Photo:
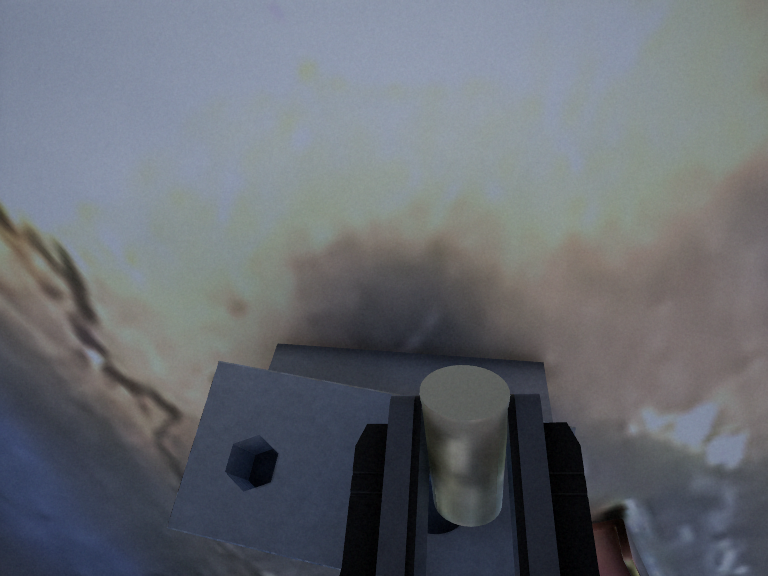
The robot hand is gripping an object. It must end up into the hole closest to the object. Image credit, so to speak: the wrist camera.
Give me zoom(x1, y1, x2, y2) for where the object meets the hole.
zoom(350, 266, 660, 576)
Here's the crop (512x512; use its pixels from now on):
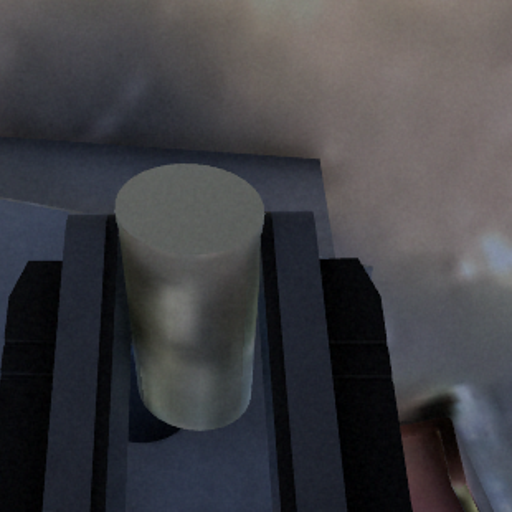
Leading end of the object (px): (194, 389)

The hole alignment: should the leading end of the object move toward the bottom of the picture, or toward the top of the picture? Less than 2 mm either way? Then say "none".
Up

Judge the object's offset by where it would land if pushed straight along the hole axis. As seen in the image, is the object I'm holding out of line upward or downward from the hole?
downward
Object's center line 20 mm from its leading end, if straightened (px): (192, 376)

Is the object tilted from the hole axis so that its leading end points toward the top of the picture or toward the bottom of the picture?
Down

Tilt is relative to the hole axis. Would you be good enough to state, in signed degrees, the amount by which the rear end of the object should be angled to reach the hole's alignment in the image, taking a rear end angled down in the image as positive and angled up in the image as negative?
+28°
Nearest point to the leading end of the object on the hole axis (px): (124, 369)
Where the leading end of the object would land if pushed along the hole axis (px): (195, 406)

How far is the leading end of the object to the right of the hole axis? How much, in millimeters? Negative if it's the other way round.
10

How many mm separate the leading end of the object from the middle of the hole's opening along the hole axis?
Hard to tell when looking along the axis: probably 18 to 39 mm. A side view would settle it.
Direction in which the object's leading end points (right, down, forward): [0.09, 0.77, 0.63]
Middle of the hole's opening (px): (138, 390)
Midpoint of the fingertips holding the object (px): (192, 295)
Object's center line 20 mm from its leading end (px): (192, 303)
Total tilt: 28°
